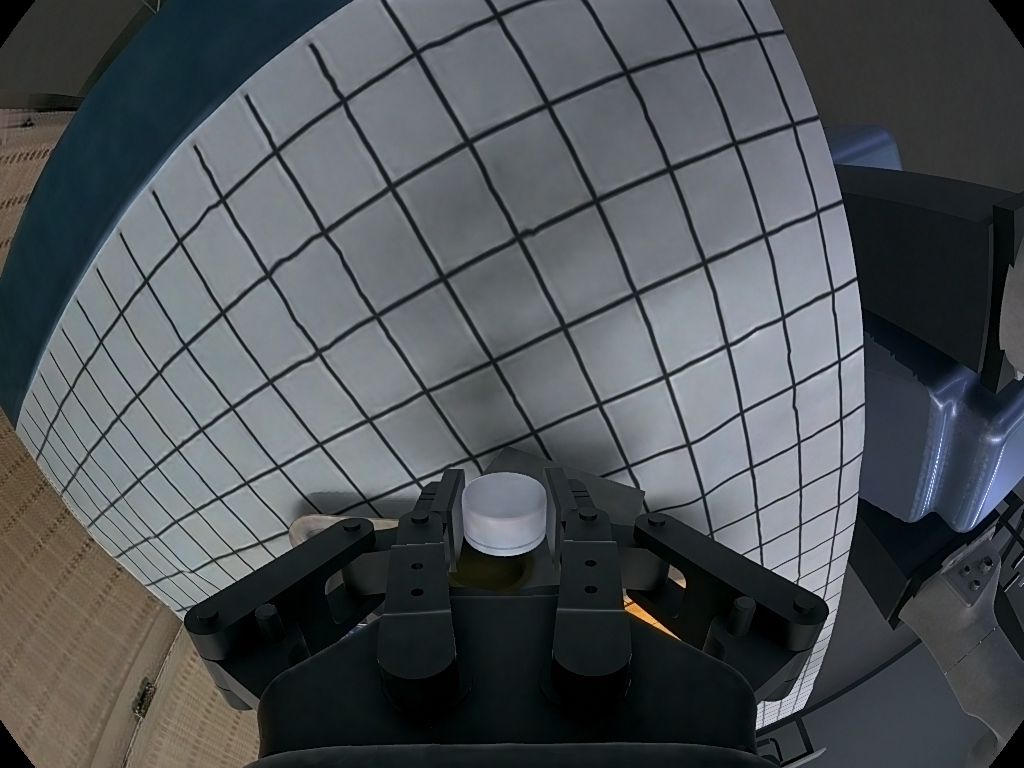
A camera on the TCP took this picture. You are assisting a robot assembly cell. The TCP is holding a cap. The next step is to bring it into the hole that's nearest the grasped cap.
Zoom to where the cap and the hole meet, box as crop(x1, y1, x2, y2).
crop(440, 430, 650, 640)
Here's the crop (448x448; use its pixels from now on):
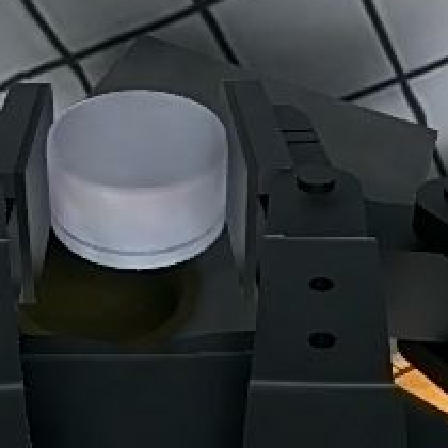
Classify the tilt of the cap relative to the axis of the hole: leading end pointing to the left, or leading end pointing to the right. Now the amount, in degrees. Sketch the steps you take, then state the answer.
Leading end at x=138, y=211
10 mm back along its center line: x=137, y=166
If it were straight, that would be at x=143, y=171
The difference has a component of 7.0 px to the left
At about 5.96 px/mm, that's 7.0 / 5.96 = 1.2 mm
Its tail end leans asin(1.2 / 10) = 7° that way, so its leading end points to the right
Answer: 7 deg right
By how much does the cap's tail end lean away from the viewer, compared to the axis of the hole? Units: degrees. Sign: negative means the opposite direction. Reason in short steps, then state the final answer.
If it were straight, the cap would be seen about 44° from end-on
It's seen about 52° from end-on
Its tail end leans 52 - 44 = 8° away from the viewer, so its leading end points toward the viewer
Answer: 8
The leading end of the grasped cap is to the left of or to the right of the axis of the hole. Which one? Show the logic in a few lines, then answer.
Leading end at x=138, y=211, hole at x=96, y=272
Gap along the axis ≈ 15.6 mm
Pushed straight in, it lands at x=130, y=267
Its miss has a component of 33.4 px to the right
Scale that way ≈ 5.42 px/mm
Offset = 33.4 / 5.42 = 6.2 mm
Answer: Right
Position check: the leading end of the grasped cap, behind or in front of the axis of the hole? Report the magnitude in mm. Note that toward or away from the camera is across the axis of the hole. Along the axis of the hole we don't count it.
2.1 mm behind
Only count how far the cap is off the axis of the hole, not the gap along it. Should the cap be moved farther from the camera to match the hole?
No
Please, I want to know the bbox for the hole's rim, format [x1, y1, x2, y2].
[6, 209, 185, 344]
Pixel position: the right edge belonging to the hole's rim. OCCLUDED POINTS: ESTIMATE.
x=185, y=282
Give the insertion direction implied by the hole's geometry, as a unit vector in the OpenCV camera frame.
[-0.10, 0.89, 0.45]
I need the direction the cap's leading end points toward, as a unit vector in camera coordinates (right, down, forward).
[0.01, 0.95, 0.32]
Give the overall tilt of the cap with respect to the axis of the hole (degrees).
10
